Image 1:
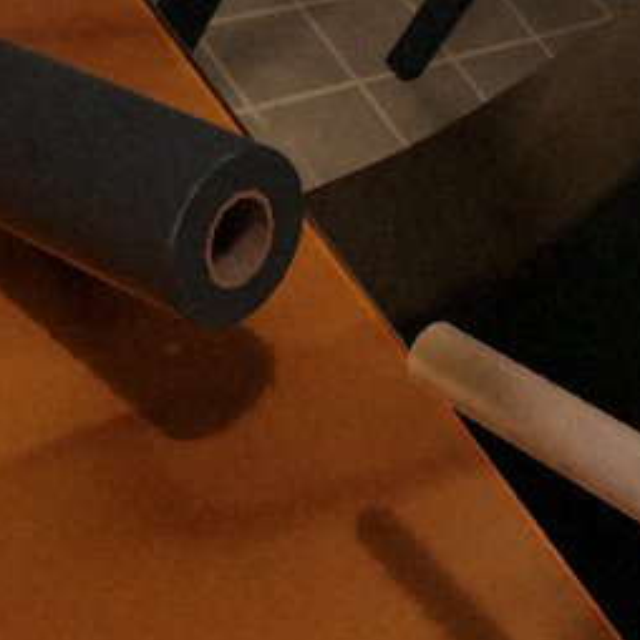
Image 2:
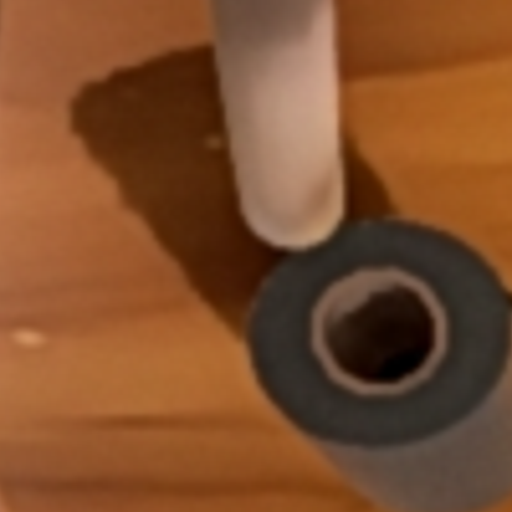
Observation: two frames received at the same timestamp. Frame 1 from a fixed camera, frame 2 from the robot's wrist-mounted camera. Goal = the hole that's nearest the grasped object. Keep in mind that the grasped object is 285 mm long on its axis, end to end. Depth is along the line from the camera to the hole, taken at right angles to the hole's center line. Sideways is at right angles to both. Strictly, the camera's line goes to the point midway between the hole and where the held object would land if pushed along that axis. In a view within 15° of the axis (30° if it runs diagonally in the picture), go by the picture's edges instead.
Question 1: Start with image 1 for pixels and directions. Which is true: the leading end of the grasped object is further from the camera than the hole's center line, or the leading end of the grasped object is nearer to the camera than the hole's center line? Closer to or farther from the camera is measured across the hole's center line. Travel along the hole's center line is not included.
Further

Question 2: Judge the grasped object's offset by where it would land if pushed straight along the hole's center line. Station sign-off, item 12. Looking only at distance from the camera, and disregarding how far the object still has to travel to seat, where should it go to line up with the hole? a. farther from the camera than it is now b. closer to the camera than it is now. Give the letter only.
b

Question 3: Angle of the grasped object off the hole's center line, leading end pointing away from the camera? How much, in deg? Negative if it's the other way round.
+7

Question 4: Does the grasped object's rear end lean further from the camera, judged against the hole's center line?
No
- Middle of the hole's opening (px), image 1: (240, 239)
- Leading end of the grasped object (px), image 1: (428, 352)
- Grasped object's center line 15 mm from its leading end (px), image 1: (514, 401)
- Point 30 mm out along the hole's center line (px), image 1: (414, 319)
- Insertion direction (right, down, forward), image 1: [-0.77, -0.36, 0.52]
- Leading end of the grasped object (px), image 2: (292, 204)
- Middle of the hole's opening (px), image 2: (379, 330)
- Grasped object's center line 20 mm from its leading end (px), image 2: (285, 133)
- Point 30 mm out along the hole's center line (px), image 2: (332, 255)
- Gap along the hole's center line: 31 mm
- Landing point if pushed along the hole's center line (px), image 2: (345, 288)
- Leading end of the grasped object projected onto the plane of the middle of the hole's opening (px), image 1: (251, 270)

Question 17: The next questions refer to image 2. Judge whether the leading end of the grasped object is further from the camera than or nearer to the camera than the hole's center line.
Further

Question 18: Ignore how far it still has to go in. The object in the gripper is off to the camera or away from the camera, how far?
Away from the camera, 6 mm.
